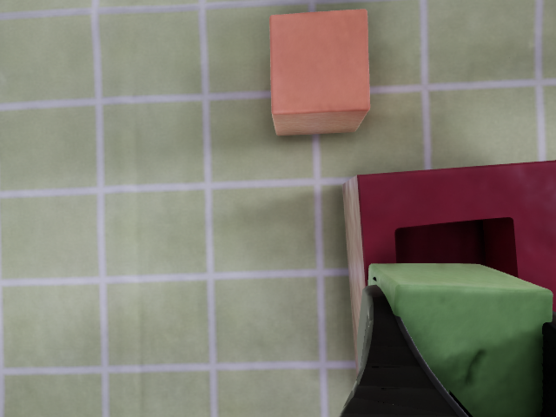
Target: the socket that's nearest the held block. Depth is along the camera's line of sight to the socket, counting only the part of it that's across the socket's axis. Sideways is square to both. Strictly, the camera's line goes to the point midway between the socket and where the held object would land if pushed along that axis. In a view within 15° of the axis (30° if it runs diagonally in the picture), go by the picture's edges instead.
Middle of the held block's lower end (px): [423, 318]
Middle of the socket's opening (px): [457, 279]
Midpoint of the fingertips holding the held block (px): [432, 310]
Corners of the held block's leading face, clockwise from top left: [367, 260], [482, 264], [479, 377], [364, 372]
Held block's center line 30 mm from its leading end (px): [465, 351]
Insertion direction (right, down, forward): [0.04, 0.02, 1.00]
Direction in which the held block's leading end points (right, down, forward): [0.04, 0.02, 1.00]
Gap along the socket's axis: 4.8 mm
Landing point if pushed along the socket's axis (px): [418, 314]

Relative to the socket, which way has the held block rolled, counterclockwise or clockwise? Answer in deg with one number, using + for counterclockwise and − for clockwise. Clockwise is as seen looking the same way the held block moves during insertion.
-6

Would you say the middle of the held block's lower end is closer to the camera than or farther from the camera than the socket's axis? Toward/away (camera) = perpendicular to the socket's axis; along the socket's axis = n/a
Closer

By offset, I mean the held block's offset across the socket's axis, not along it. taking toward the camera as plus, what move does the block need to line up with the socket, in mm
-5.3 mm
